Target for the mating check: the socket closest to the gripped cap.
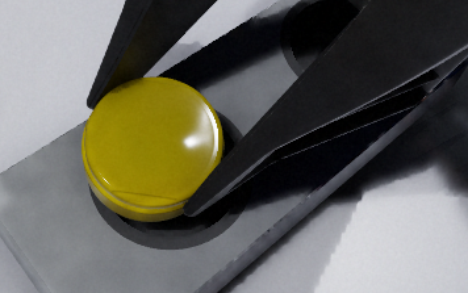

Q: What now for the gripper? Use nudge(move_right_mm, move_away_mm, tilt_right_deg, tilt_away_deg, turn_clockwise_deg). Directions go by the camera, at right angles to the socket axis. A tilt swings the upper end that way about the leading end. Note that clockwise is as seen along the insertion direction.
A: nudge(6.5, -2.1, -4, 7, 0)
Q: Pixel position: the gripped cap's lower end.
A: (151, 155)
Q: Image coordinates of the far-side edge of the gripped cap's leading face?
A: (157, 95)
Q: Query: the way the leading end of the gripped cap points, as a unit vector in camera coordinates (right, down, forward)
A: [-0.22, 0.49, 0.85]
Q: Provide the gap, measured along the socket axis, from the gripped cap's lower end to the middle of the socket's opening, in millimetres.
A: 4 mm
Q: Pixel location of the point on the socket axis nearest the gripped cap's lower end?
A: (173, 162)
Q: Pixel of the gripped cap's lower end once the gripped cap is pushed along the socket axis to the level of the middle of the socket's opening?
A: (151, 161)
